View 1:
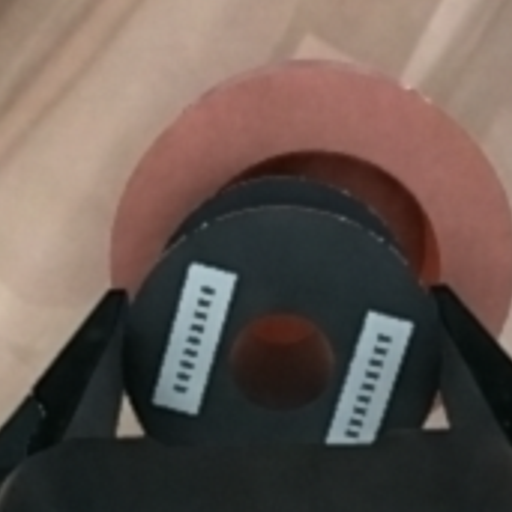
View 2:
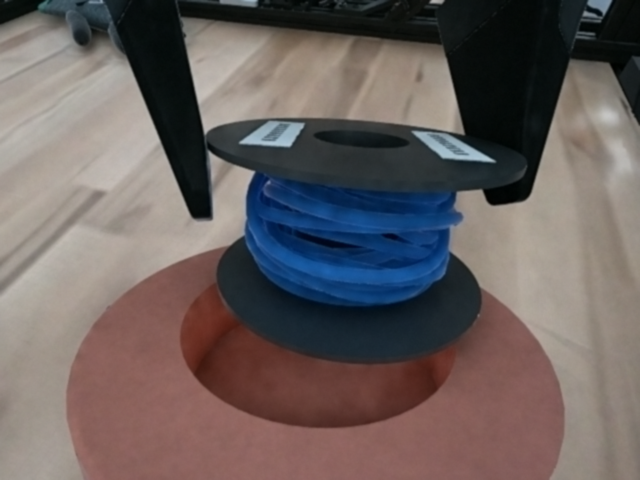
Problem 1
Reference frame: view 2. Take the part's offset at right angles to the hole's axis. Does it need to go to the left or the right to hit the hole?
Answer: left
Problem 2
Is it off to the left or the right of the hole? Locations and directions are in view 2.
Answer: right
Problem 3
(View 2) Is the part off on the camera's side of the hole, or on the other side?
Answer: the other side
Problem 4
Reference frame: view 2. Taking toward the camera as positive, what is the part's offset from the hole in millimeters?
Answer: -6.9 mm
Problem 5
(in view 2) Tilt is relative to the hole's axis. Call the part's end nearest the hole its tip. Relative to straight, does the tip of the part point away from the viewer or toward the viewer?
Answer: away
